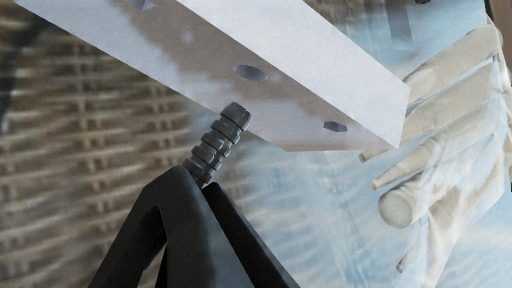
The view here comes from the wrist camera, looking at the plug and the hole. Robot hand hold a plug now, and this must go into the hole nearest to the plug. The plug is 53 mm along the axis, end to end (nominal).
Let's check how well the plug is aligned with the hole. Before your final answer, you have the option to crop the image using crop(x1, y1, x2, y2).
crop(170, 40, 350, 220)
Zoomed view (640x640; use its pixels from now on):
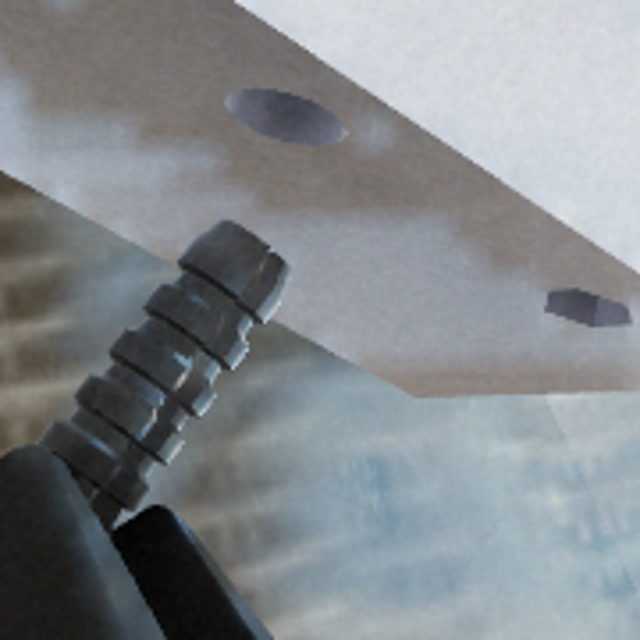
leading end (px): (257, 242)
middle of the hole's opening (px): (285, 117)
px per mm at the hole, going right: 12.3
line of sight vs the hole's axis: 68°
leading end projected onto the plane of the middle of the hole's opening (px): (288, 132)
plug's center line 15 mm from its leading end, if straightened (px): (209, 414)

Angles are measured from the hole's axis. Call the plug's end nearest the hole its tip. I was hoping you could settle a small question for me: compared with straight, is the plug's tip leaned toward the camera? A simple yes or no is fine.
Yes

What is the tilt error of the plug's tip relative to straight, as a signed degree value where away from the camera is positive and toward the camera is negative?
-8°

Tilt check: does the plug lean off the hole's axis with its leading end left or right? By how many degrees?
20° right

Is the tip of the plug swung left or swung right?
It's swung right.

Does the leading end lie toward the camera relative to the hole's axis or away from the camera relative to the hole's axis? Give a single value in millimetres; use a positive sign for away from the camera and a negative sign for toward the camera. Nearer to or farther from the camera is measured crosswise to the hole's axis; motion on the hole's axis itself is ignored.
2.9

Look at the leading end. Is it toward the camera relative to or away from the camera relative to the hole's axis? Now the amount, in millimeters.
2.9 mm away
